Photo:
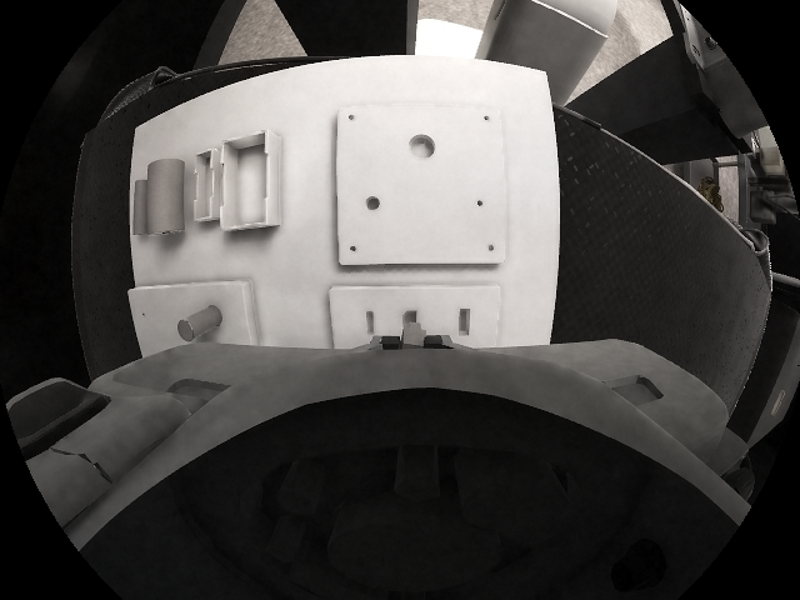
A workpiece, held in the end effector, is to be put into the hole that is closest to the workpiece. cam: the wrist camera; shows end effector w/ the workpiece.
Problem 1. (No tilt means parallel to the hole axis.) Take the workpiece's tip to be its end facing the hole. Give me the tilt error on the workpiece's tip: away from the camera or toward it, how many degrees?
Toward the camera, 12°
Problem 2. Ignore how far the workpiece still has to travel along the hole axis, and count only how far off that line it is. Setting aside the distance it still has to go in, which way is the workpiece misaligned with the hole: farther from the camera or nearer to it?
Nearer
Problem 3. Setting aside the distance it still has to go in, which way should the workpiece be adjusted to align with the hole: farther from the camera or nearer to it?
Farther
